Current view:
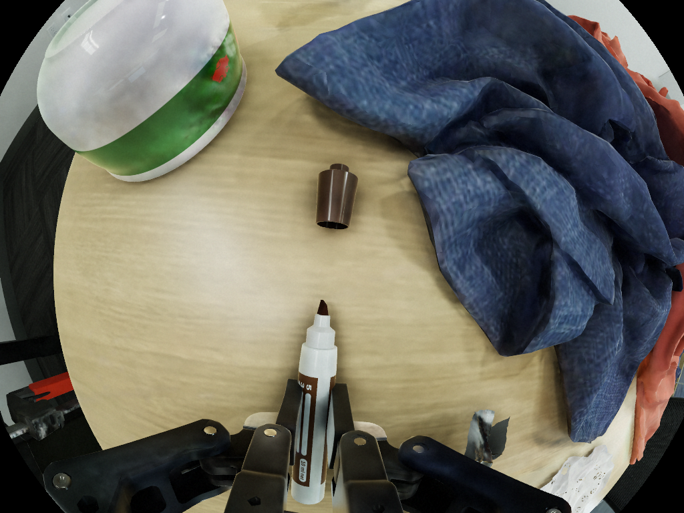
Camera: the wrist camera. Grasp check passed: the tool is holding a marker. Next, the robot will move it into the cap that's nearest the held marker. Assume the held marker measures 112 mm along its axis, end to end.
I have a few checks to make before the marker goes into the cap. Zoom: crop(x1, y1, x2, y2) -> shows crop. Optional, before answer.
crop(230, 190, 420, 380)
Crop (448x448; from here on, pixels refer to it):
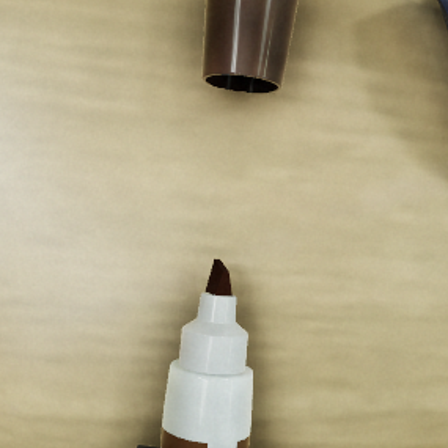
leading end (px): [221, 259]
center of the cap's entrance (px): [241, 84]
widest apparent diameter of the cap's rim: 73 px
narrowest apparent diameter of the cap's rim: 16 px
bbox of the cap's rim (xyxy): [205, 74, 278, 92]
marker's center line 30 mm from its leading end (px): [206, 412]
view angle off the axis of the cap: 77 degrees
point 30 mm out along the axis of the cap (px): [223, 243]
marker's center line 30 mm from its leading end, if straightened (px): [205, 411]
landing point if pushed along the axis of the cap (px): [240, 86]

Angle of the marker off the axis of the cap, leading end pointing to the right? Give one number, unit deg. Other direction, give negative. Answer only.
0

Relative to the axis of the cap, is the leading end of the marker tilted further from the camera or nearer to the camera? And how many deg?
further, 1 degree

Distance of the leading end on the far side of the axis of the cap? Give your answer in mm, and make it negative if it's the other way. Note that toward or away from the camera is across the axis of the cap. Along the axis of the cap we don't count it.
2.0

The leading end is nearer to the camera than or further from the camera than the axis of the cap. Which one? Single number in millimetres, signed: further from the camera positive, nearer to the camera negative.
2.0
